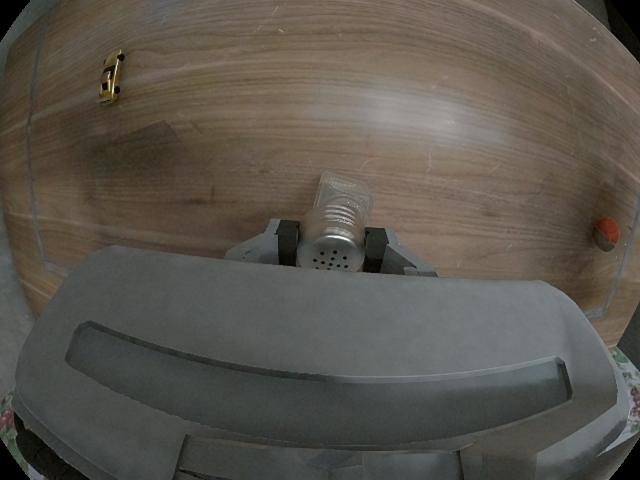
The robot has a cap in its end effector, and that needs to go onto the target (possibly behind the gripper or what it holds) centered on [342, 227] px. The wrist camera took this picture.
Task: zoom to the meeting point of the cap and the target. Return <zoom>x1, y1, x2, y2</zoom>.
<zoom>240, 160, 390, 310</zoom>
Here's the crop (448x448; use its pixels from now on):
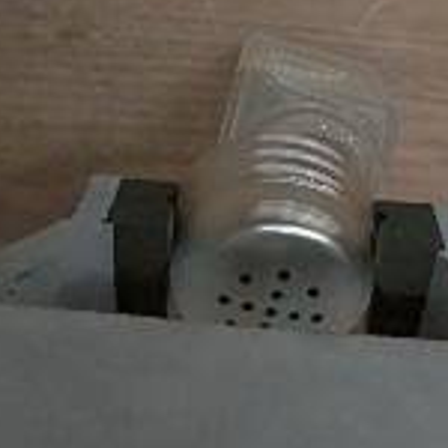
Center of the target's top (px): [305, 202]
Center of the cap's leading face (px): [274, 214]
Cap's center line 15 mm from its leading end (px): [272, 276]
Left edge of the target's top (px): [220, 204]
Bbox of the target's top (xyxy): [221, 119, 388, 280]
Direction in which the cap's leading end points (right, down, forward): [0.06, -0.66, 0.75]
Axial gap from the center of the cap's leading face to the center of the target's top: 9.3 mm
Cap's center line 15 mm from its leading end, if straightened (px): [272, 244]
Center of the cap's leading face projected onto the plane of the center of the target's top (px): [274, 198]

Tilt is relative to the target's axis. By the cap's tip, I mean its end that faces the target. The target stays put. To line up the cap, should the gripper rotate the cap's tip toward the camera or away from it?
Rotate the tip 22° away from the camera.

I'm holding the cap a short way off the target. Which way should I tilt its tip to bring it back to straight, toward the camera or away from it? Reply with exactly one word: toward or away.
away

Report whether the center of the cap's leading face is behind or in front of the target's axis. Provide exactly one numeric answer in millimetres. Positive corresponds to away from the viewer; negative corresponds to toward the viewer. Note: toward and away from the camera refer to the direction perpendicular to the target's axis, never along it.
-0.7

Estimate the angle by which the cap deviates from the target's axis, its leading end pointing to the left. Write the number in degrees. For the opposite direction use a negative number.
-1
